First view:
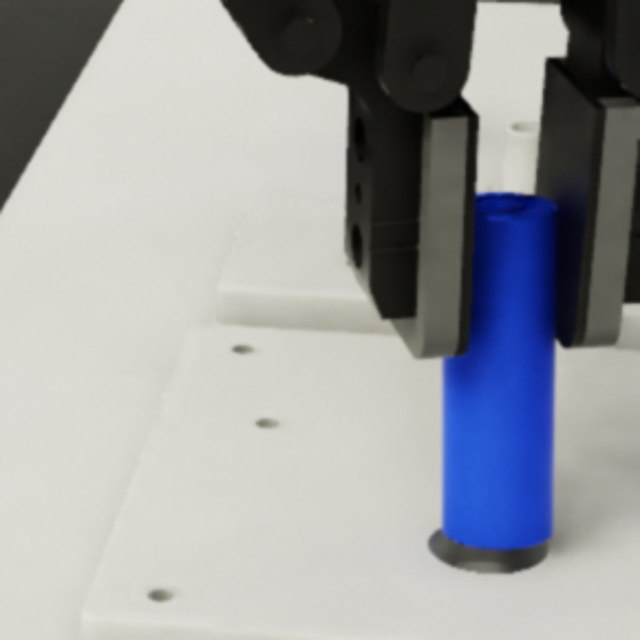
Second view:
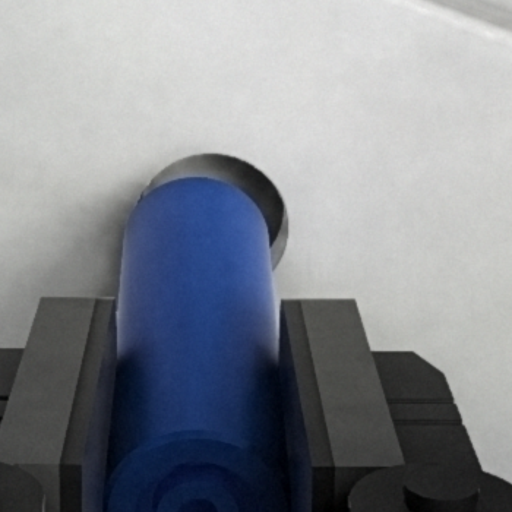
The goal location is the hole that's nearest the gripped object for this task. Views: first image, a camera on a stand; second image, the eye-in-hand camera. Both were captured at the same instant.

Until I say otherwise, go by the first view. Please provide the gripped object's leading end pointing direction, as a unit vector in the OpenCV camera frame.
[0.04, 0.97, 0.25]

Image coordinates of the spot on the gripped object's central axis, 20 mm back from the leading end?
x=498, y=401

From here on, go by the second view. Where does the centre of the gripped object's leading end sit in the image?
x=196, y=240

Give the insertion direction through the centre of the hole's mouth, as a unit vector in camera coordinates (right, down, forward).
[0.00, -0.20, 0.98]

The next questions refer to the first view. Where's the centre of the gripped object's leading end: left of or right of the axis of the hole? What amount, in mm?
1.2 mm right

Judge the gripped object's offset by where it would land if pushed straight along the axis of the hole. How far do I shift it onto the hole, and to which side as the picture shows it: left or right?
1.2 mm to the left

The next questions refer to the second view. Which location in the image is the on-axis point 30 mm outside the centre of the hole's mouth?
x=214, y=335

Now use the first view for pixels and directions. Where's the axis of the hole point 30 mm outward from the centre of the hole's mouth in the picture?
x=497, y=356

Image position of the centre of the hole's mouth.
x=488, y=545

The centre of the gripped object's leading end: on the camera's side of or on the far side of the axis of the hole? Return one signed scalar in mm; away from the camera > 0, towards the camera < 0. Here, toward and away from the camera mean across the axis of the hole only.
+1.4

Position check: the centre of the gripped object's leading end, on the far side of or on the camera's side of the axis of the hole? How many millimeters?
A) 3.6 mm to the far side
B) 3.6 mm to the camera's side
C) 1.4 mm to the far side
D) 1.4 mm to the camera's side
C

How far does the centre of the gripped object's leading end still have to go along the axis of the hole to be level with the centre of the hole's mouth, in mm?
1.5 mm

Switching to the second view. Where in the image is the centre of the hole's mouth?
x=210, y=228

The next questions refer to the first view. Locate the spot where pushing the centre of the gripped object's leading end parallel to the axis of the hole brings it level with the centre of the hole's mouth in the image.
x=497, y=542

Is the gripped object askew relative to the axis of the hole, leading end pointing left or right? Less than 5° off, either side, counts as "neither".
neither

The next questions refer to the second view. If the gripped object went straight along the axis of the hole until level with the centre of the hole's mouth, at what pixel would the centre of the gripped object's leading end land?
x=196, y=236

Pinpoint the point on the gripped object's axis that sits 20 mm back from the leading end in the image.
x=196, y=333

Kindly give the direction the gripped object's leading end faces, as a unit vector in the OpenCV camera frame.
[0.01, -0.33, 0.94]

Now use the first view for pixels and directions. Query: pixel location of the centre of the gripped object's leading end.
x=497, y=533

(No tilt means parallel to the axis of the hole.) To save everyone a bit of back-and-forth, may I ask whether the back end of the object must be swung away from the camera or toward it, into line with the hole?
Toward
